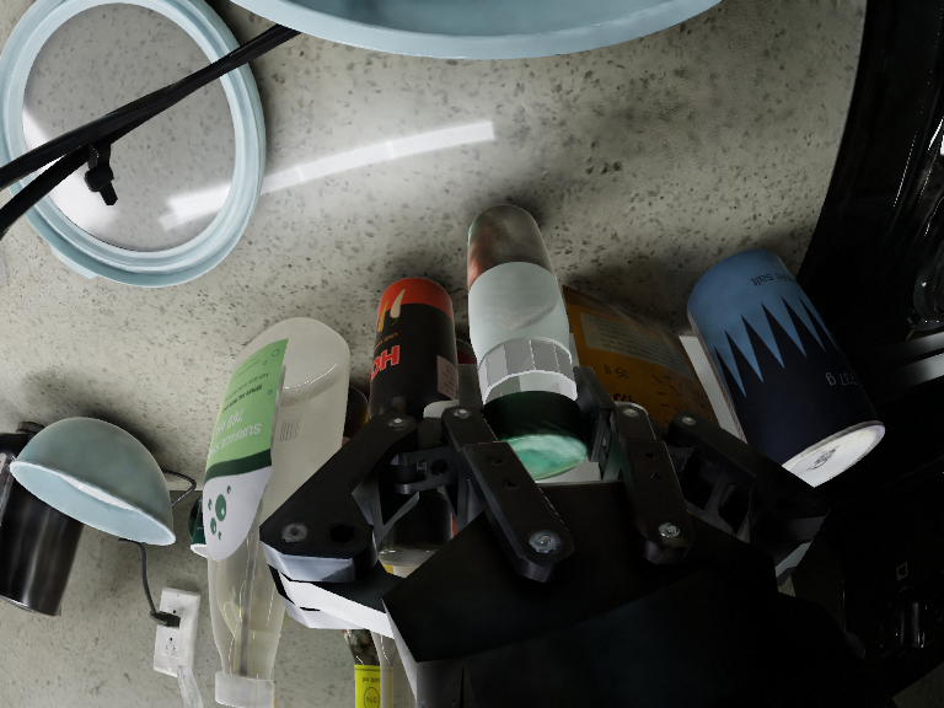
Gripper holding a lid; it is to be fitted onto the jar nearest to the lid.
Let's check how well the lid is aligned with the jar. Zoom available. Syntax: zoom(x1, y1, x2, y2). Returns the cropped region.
zoom(410, 310, 580, 480)
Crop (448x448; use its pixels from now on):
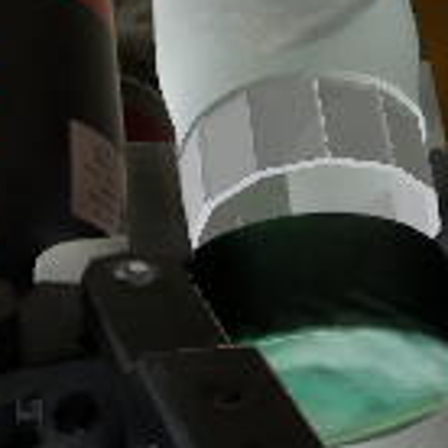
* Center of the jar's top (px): [315, 235]
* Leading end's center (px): [308, 289]
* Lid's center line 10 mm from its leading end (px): [315, 351]
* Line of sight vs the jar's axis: 57 degrees
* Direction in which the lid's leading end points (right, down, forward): [-0.03, -0.78, 0.62]
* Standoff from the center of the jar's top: 4.9 mm
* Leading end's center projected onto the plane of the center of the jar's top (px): [304, 261]
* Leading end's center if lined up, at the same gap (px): [319, 264]
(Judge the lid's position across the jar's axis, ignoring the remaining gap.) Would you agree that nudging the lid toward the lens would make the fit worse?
No
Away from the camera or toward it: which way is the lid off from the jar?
away
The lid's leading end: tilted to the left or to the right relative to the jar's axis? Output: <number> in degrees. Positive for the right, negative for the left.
1
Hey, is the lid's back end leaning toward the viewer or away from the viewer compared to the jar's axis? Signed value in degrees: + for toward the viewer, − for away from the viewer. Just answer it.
-1
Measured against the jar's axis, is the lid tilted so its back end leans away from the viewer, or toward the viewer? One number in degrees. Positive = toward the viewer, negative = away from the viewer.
-1
